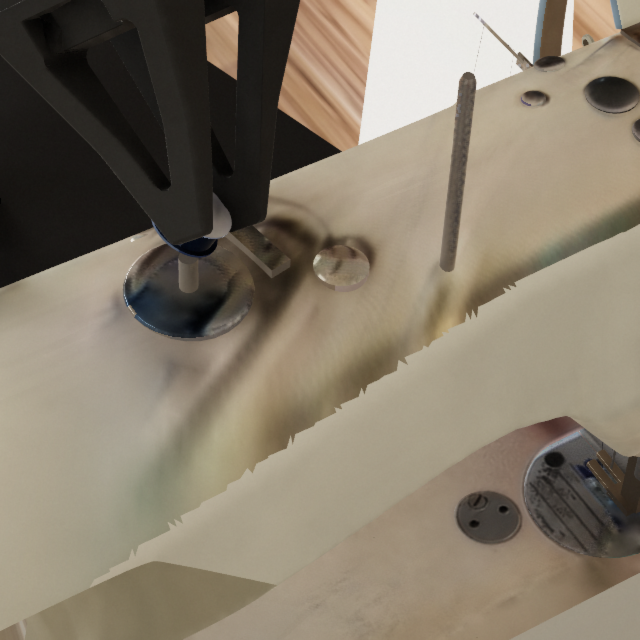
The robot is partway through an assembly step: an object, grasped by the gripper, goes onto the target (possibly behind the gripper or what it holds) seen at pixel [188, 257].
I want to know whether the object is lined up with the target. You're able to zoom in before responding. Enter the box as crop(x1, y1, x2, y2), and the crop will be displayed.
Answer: crop(120, 170, 230, 280)
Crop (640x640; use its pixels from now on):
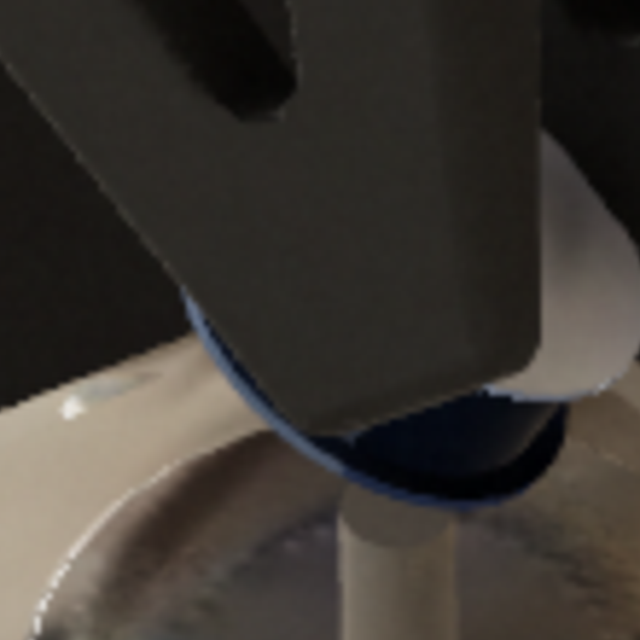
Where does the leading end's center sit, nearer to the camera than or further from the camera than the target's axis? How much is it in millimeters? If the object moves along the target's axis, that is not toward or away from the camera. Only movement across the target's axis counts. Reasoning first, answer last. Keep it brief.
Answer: Leading end at (371, 341), target at (397, 506)
Gap along the axis ≈ 9.3 mm
Pushed straight on, it lands at (373, 473)
Its miss has a component of 33.1 px further from the camera
Scale that way ≈ 14.96 px/mm
Offset = 33.1 / 14.96 = 2.2 mm
Final answer: further, 2.2 mm
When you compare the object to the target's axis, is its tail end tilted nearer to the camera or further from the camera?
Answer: further
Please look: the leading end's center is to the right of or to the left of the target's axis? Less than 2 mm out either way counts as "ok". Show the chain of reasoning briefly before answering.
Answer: Leading end at (371, 341), target at (397, 506)
Gap along the axis ≈ 9.3 mm
Pushed straight on, it lands at (373, 473)
Its miss has a component of 23.6 px to the left
Scale that way ≈ 20.63 px/mm
Offset = 23.6 / 20.63 = 1.1 mm
Final answer: ok
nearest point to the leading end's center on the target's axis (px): (395, 374)
